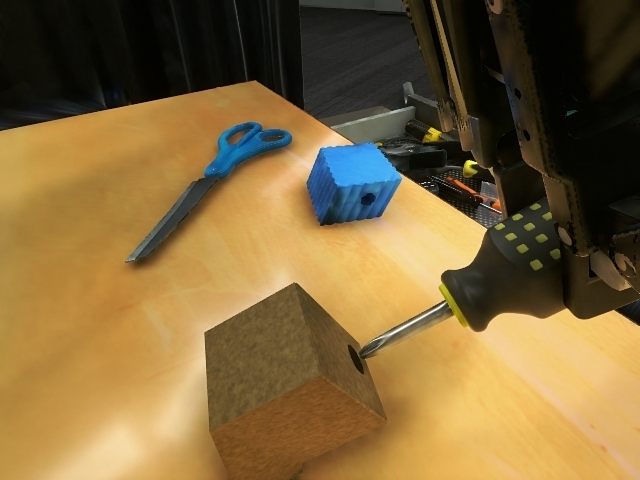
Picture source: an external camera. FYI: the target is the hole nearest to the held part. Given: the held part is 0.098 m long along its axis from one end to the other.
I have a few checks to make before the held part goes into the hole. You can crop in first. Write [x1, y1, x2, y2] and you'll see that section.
[340, 280, 470, 410]
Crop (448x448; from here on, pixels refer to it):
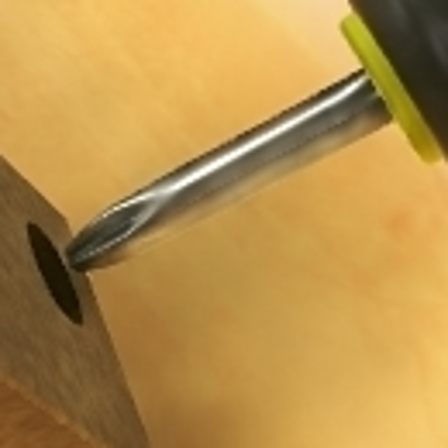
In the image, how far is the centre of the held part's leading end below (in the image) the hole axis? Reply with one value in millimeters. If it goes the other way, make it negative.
-0.5
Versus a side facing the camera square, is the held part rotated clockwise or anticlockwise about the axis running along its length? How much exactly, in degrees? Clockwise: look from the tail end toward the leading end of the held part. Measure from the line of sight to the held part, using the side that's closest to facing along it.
Can't tell exactly from this view: somewhere between 28.0° clockwise and 0.0°. A closer look or another angle would help.
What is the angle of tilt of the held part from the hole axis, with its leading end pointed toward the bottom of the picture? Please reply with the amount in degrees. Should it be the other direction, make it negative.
1.1
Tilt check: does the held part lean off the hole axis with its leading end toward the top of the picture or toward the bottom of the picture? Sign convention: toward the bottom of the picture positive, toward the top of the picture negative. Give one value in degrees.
1.1
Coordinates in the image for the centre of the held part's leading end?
(70, 261)
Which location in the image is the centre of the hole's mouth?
(55, 273)
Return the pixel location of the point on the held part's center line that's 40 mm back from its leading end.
(408, 81)
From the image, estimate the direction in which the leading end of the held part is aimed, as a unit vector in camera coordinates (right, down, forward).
[-0.85, 0.51, 0.17]
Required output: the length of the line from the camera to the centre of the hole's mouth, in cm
15.5 cm
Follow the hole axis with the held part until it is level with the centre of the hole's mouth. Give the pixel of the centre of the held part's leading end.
(52, 270)
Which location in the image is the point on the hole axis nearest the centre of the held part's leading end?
(73, 264)
